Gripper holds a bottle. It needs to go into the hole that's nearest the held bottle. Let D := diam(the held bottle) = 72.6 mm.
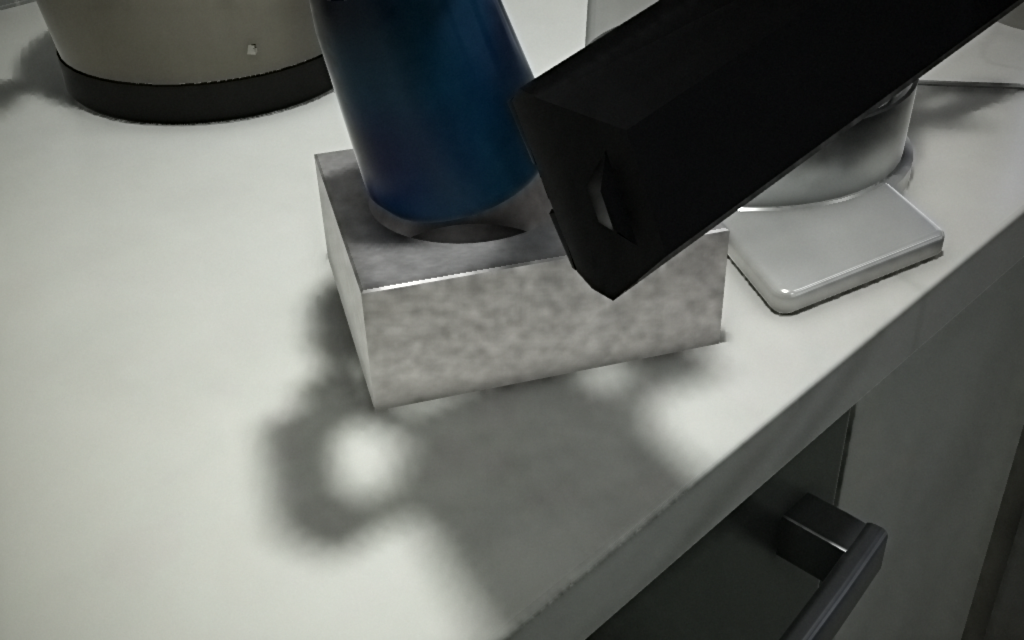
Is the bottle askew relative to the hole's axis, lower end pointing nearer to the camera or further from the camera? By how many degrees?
7° further
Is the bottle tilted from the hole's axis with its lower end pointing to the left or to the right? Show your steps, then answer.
Lower end at [463, 165]
50 mm back along its center line: [418, 46]
If it were straight, that would be at [456, 33]
The difference has a component of 37.6 px to the left
At about 2.92 px/mm, that's 37.6 / 2.92 = 12.9 mm
Its top leans asin(12.9 / 50) = 15° that way, so its lower end points to the right
Answer: Right
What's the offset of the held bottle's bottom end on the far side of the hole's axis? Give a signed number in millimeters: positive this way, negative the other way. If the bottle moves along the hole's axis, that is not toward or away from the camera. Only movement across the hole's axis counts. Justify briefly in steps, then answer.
Lower end at [463, 165], hole at [466, 195]
Gap along the axis ≈ 12.2 mm
Pushed straight in, it lands at [464, 195]
Its miss has a component of 0.1 px further from the camera
Scale that way ≈ 1.23 px/mm
Offset = 0.1 / 1.23 = 0.1 mm
Answer: 0.1
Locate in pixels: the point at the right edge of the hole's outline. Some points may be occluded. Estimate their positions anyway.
[564, 190]
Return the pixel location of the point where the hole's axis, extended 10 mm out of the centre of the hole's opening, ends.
[465, 170]
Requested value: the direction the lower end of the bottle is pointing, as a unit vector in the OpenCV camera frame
[0.28, 0.72, 0.63]
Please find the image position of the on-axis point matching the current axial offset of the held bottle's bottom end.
[465, 165]
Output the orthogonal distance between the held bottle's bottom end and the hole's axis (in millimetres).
0.6
